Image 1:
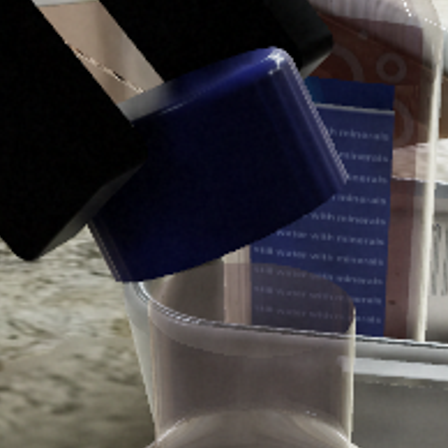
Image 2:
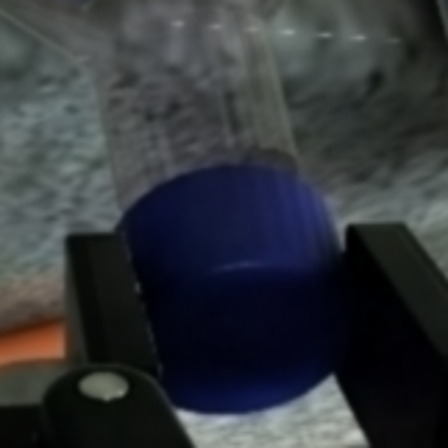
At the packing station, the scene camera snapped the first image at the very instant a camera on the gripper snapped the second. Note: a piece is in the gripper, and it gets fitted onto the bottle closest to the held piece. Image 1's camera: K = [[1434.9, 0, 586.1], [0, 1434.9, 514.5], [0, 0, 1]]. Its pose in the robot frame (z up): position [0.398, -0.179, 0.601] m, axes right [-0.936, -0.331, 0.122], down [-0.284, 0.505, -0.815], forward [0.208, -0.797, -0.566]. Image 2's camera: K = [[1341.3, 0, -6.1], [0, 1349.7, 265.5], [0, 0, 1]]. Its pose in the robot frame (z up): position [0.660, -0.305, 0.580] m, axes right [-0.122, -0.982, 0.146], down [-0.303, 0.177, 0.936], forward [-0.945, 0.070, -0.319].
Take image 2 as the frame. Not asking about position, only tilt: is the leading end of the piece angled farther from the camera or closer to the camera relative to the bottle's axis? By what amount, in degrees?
Farther, 28°
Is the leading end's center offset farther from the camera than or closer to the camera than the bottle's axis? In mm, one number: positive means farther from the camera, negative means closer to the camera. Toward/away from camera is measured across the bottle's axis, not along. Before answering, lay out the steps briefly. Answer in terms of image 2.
Image 2: leading end at (220, 252), bottle at (206, 186)
Image 1: leading end at (231, 224), bottle at (253, 307)
Let g be the gap along the axis, d the offset away from image 2's camera, and s the offset to the right in image 2
s ≈ 0.0 mm
In image 2 it looks 9.0 mm out along the axis: 0.94 g + 0.35 d = 9.0
In image 1 it looks -2.5 mm across the axis (right is positive): 0.91 d + 0.42 s = -2.5
Solving: g = 10.6 mm, d = -2.7 mm
Final answer: -2.7
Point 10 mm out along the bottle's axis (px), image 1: (252, 234)
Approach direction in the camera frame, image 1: [-0.12, 0.82, 0.57]
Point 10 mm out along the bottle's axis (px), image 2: (220, 254)
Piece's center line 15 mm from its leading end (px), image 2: (238, 334)
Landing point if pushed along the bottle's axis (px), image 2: (205, 180)
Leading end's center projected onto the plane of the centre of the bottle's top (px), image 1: (233, 302)
